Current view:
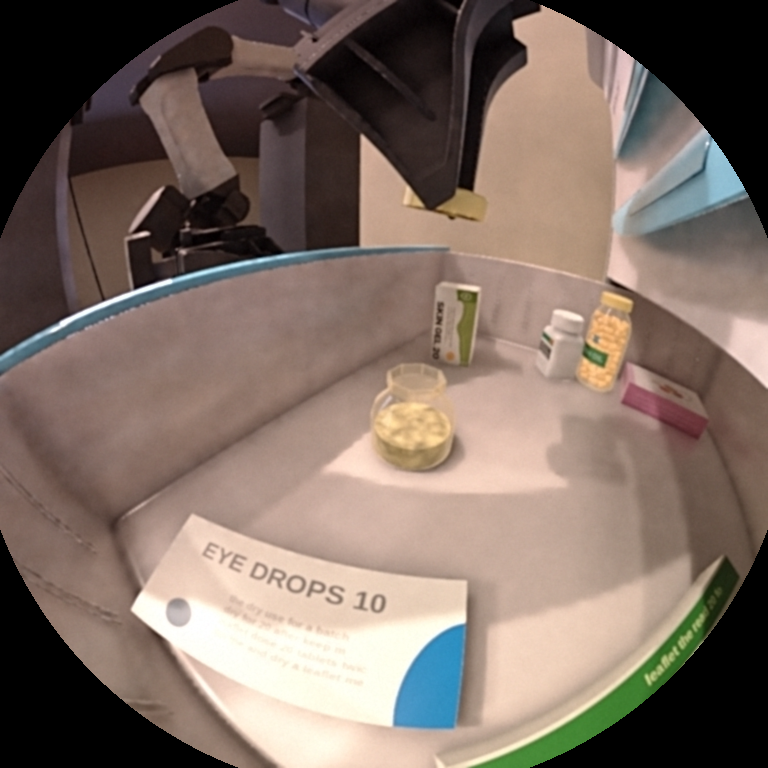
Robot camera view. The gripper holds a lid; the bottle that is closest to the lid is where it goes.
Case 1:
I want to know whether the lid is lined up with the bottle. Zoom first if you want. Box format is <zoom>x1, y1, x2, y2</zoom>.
<zoom>270, 120, 560, 410</zoom>
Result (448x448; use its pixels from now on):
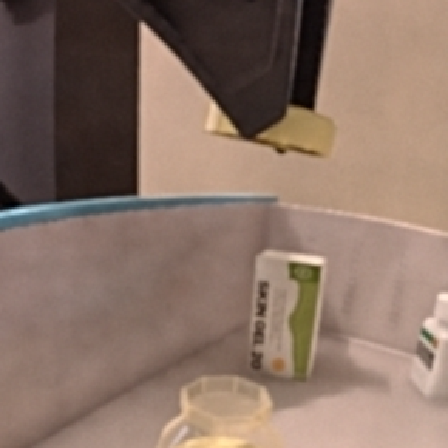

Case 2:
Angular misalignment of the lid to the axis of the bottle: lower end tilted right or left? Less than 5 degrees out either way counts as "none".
Left

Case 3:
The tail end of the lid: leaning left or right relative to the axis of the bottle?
Right

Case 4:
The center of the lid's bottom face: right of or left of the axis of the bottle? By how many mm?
Right, 7.6 mm

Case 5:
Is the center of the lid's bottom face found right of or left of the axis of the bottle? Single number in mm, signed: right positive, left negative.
7.6
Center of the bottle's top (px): x=226, y=396
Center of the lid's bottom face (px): x=267, y=143
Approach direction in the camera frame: [-0.01, 0.87, 0.50]
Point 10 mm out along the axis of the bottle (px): x=228, y=368
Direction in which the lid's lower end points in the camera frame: [-0.14, 0.83, 0.54]
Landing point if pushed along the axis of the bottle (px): x=249, y=397
